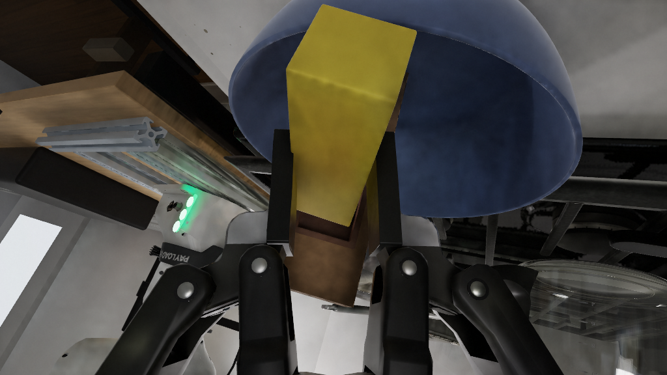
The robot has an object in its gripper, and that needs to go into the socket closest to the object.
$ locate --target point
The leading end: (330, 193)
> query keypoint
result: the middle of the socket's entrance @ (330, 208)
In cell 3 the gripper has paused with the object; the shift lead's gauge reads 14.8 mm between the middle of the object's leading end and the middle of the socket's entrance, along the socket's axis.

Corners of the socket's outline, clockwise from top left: (312, 176), (363, 190), (350, 242), (295, 226)
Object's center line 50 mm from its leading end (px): (342, 126)
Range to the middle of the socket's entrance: 16.0 cm
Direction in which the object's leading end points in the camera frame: [-0.09, 0.45, 0.89]
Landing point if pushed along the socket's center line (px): (328, 203)

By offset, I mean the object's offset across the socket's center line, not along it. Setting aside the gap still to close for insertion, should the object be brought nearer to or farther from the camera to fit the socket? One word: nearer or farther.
nearer

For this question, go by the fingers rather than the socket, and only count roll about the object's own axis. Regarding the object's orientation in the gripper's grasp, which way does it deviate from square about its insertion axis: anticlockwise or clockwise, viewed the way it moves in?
Clockwise

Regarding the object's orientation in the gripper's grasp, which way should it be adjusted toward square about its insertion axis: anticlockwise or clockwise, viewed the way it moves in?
Anticlockwise

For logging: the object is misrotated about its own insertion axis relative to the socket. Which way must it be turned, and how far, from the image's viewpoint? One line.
counterclockwise 2.7 degrees

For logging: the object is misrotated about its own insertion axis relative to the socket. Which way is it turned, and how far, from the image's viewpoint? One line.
clockwise 2.7 degrees

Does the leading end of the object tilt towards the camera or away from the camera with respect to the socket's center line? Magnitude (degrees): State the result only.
Towards, 6.7°
